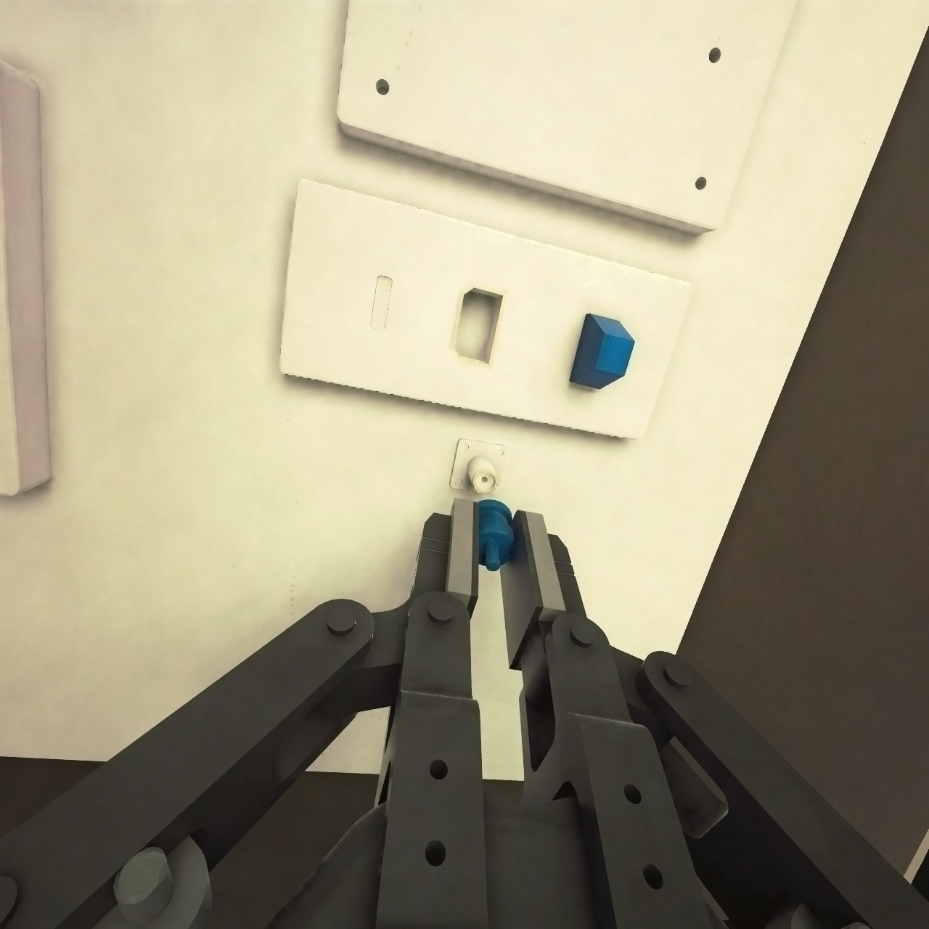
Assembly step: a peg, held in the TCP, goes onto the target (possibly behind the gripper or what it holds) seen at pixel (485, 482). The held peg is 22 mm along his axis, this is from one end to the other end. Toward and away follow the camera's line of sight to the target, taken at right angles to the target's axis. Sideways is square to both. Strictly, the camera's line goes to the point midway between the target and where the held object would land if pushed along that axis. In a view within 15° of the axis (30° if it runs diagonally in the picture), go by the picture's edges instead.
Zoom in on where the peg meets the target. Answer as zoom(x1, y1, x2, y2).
zoom(410, 440, 560, 590)
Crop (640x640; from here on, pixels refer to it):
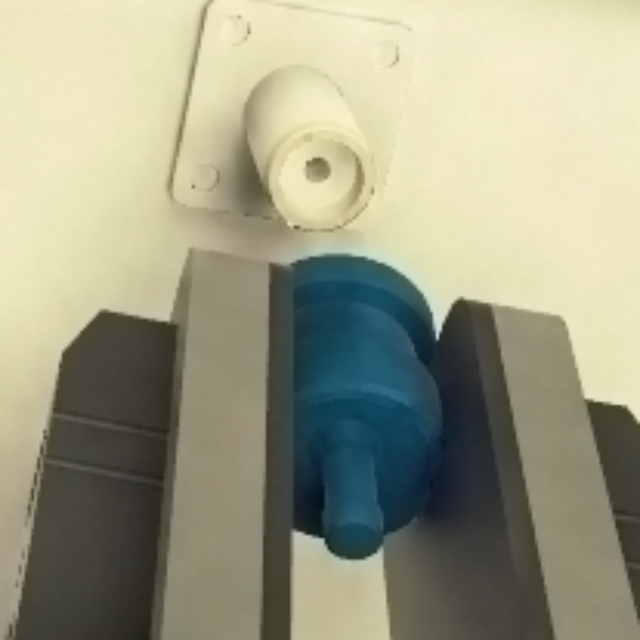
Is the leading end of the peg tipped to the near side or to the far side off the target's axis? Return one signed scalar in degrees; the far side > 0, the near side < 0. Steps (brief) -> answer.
Leading end at (335, 328)
20 mm back along its center line: (349, 521)
If it were straight, that would be at (390, 460)
The difference has a component of 44.5 px to the far side
At about 14.19 px/mm, that's 44.5 / 14.19 = 3.1 mm
Its rear end leans asin(3.1 / 20) = 9° that way, so its leading end points to the near side
Final answer: -9
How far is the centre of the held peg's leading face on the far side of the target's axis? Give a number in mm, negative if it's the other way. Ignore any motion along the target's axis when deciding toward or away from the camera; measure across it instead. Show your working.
Leading end at (335, 328), target at (322, 180)
Gap along the axis ≈ 4.4 mm
Pushed straight on, it lands at (325, 304)
Its miss has a component of 113.7 px to the far side
Scale that way ≈ 12.67 px/mm
Offset = 113.7 / 12.67 = 9.0 mm
Final answer: 9.0
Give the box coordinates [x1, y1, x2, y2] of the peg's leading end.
[237, 248, 433, 404]
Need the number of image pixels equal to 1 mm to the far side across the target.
12.9
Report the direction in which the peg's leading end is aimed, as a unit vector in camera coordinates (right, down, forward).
[0.00, -0.50, 0.86]
